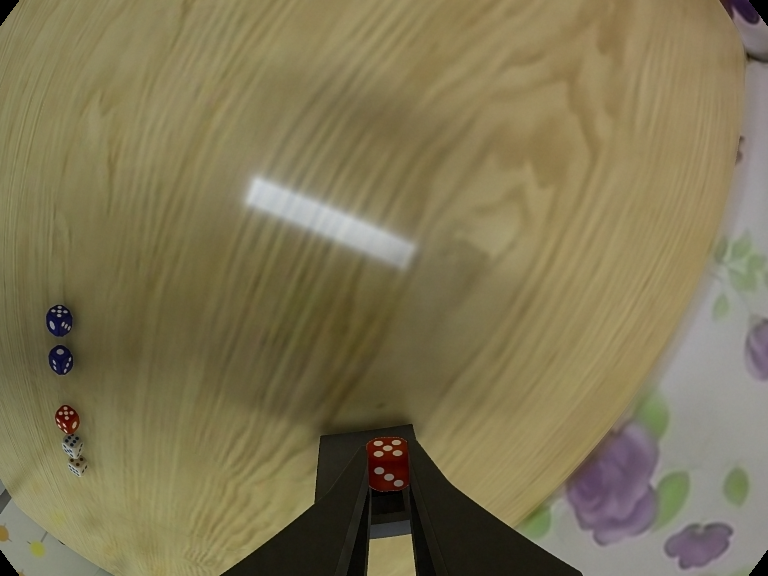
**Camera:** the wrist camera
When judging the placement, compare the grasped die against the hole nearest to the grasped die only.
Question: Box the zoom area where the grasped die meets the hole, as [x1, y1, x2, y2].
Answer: [330, 426, 480, 576]
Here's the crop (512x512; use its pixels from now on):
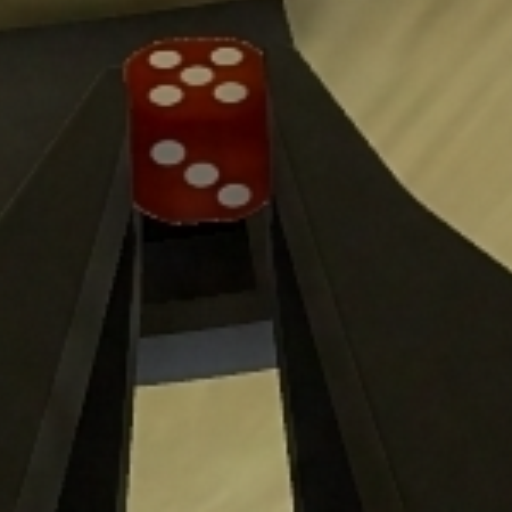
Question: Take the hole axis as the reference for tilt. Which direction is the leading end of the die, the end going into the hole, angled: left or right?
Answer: left
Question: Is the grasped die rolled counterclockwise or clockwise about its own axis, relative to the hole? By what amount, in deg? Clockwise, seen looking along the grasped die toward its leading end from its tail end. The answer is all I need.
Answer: 3° clockwise
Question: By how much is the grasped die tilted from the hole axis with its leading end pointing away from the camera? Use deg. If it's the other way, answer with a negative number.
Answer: -10
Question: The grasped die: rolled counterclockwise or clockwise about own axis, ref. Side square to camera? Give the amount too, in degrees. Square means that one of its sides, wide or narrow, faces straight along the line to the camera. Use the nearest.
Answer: 1° counterclockwise
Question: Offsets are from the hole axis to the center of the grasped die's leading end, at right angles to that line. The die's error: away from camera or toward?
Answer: Toward the camera.
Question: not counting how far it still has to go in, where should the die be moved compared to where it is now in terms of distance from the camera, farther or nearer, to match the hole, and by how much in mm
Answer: farther, 3.5 mm
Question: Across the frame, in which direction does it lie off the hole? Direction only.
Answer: right
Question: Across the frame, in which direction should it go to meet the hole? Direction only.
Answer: left
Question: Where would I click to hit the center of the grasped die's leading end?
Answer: [200, 180]
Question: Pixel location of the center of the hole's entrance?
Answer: [185, 248]
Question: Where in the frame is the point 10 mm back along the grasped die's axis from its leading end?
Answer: [198, 105]
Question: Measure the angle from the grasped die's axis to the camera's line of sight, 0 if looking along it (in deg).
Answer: 48
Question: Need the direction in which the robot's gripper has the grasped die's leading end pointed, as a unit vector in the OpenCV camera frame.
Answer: [0.03, 0.99, 0.14]
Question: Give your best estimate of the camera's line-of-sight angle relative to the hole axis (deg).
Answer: 34
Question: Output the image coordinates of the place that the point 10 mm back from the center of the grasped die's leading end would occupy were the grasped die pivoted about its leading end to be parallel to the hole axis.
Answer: [188, 119]
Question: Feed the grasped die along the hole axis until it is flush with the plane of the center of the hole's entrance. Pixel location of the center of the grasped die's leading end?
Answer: [217, 266]
